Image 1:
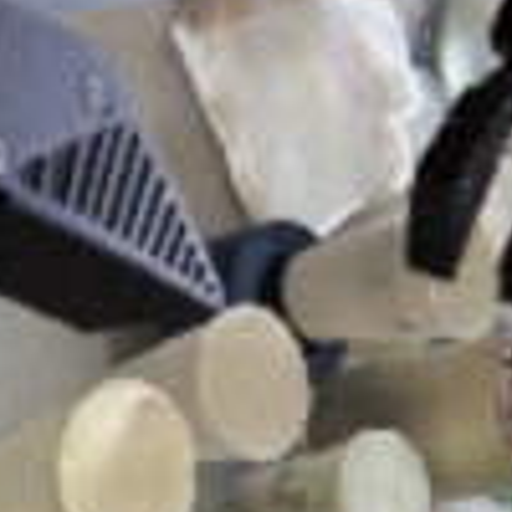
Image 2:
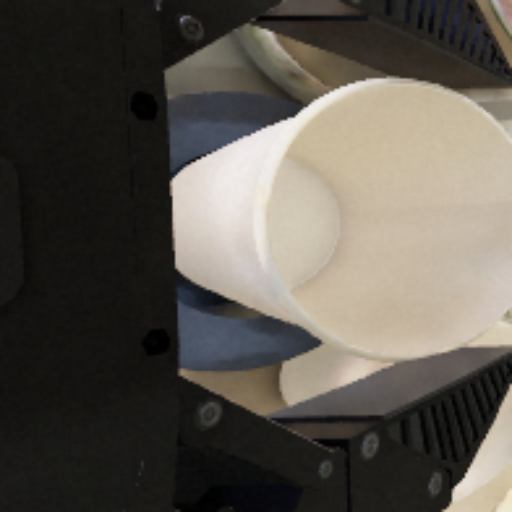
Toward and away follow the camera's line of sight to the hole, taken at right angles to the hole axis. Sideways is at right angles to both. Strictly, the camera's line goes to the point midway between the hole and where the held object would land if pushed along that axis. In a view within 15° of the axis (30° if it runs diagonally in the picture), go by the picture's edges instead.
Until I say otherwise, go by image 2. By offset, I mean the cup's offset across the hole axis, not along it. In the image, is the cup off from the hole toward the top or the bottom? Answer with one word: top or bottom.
top
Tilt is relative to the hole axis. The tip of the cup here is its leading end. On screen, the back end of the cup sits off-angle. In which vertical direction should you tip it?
Down
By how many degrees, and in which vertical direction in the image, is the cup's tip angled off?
4° down
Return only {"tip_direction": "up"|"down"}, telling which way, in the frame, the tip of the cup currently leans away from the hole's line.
{"tip_direction": "down"}
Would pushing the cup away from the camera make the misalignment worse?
No
